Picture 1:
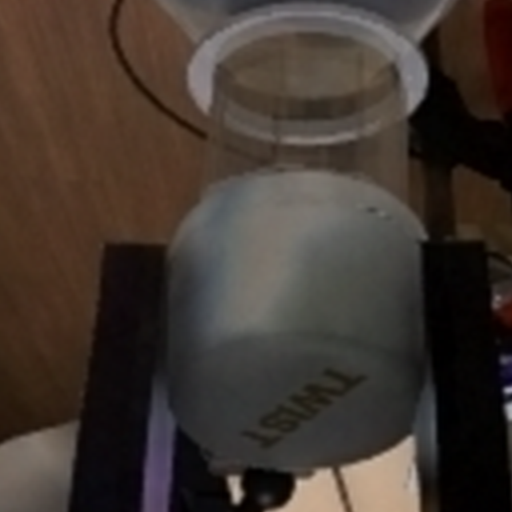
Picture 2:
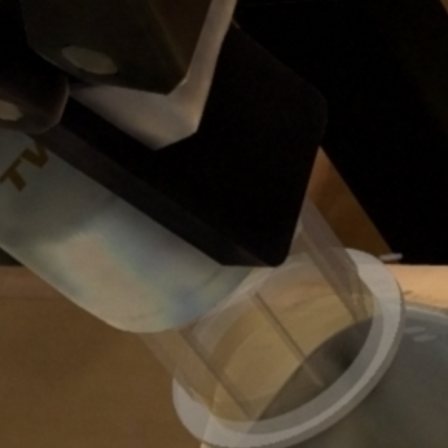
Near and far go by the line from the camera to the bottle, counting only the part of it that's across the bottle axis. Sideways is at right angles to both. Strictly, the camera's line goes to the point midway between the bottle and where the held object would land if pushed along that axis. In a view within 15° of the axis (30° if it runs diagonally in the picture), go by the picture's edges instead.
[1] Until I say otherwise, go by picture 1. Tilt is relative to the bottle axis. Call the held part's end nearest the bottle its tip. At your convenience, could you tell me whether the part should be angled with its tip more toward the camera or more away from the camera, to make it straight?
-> Toward
